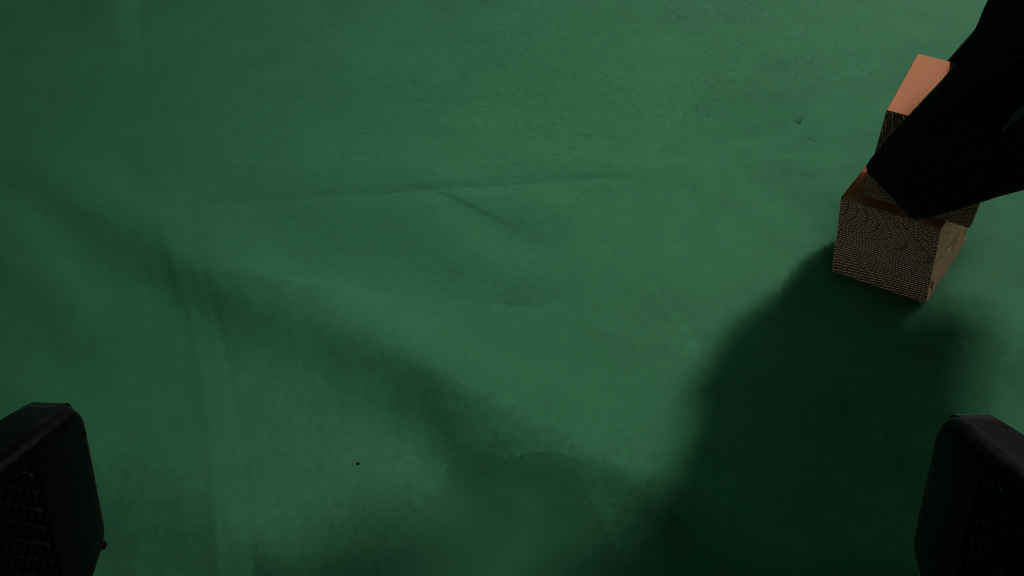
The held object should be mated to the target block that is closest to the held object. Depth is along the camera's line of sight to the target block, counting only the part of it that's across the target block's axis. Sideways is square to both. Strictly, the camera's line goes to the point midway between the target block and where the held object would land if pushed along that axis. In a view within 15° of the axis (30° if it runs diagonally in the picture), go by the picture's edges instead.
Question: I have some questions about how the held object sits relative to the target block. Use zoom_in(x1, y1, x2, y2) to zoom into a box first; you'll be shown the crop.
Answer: zoom_in(674, 0, 1024, 350)
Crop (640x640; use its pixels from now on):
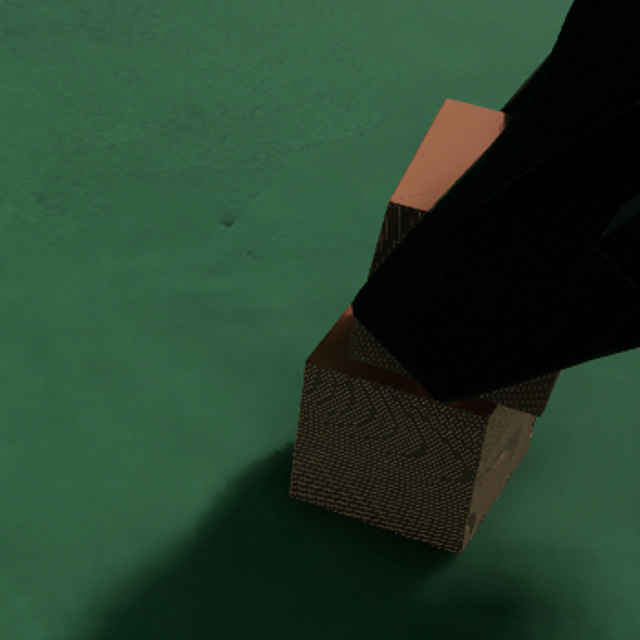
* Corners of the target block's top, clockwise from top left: (382,261), (562,311), (489,418), (303,360)
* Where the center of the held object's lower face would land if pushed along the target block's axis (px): (463,354)
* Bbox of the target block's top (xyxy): [303, 261, 562, 418]
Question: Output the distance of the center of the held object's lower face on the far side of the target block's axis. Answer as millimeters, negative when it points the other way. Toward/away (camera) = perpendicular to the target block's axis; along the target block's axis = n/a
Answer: -3.8
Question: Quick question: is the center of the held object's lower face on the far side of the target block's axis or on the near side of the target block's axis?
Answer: Near side
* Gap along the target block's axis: 4.6 mm
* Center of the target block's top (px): (432,336)
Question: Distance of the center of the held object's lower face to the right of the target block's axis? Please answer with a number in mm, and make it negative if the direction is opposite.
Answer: 5.0
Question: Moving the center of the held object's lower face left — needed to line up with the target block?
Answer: Yes
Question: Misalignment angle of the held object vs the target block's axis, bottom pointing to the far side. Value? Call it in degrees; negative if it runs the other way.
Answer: 1
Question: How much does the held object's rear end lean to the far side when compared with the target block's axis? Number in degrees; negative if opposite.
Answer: -1
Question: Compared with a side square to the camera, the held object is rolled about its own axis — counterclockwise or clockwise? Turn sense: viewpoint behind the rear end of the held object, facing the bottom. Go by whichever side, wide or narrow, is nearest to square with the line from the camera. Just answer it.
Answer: Clockwise
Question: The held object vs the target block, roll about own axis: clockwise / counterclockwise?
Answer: Counterclockwise
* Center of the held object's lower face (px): (467,331)
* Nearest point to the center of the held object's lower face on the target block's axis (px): (436,312)
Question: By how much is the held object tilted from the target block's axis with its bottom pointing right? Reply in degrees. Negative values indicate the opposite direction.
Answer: -6
